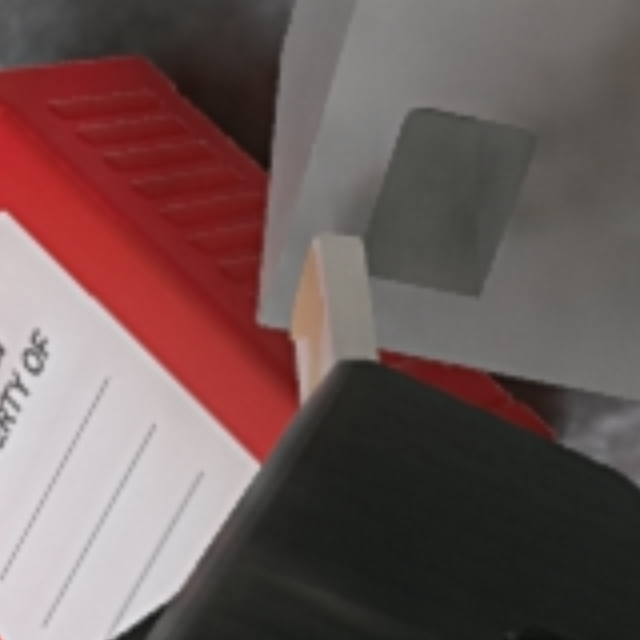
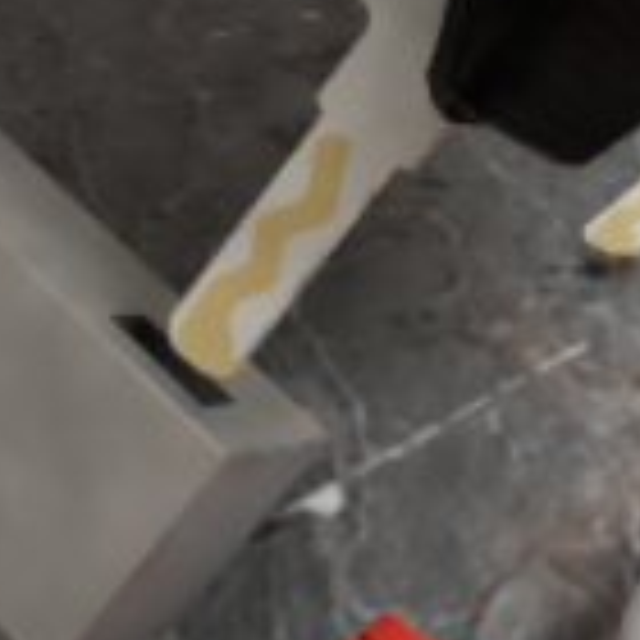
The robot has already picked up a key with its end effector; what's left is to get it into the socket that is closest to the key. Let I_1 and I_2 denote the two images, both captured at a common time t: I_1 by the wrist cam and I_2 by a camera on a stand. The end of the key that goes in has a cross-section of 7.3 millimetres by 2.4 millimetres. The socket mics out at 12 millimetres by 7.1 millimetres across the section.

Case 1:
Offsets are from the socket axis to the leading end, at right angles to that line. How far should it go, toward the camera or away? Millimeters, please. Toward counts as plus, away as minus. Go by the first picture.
+2.3 mm

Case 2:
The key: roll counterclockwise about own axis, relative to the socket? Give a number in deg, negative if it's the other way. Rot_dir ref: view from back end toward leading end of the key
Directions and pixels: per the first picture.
1

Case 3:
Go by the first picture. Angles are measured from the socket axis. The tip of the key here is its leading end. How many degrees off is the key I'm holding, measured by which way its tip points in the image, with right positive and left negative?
-6°

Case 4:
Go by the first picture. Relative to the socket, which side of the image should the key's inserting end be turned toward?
Right
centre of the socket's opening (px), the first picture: (445, 204)
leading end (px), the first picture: (324, 268)
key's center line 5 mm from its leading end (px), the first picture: (331, 331)
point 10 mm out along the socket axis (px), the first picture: (444, 334)
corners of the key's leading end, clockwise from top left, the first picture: (316, 214), (361, 220), (332, 319), (289, 314)
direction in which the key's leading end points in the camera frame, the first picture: [-0.04, -0.63, 0.78]
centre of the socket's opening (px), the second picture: (172, 358)
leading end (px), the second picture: (193, 363)
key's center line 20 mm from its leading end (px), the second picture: (344, 165)
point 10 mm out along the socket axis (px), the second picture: (241, 268)
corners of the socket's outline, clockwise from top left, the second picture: (105, 314), (142, 314), (237, 403), (203, 407)
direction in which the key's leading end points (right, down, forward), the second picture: [-0.57, 0.78, 0.25]
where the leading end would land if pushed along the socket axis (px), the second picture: (173, 389)
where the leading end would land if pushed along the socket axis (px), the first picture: (326, 233)
